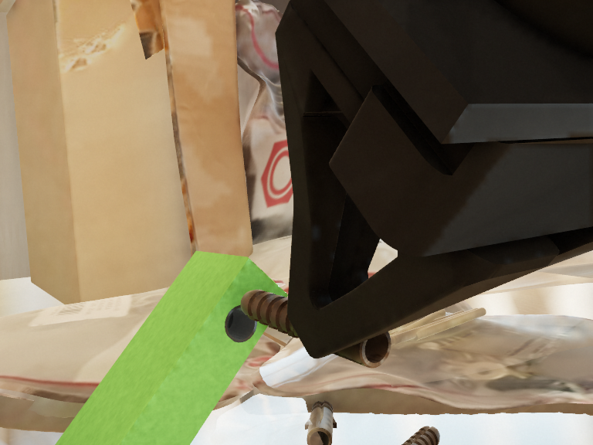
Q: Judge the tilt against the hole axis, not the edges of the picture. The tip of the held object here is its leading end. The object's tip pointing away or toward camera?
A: toward
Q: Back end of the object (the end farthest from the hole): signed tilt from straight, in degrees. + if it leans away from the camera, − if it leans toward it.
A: 3°
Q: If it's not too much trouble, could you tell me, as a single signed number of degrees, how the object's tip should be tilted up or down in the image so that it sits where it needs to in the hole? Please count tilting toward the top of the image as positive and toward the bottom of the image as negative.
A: -4°
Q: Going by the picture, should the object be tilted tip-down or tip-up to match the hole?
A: tip-down
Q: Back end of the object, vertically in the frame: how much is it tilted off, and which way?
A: 4°, down
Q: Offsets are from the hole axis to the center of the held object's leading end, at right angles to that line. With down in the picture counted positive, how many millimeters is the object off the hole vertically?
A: -7 mm
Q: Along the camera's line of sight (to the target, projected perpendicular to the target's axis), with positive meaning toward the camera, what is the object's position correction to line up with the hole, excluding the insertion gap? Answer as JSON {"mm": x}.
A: {"mm": -7}
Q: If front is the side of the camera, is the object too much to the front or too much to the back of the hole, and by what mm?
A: Too much to the front, 7 mm.
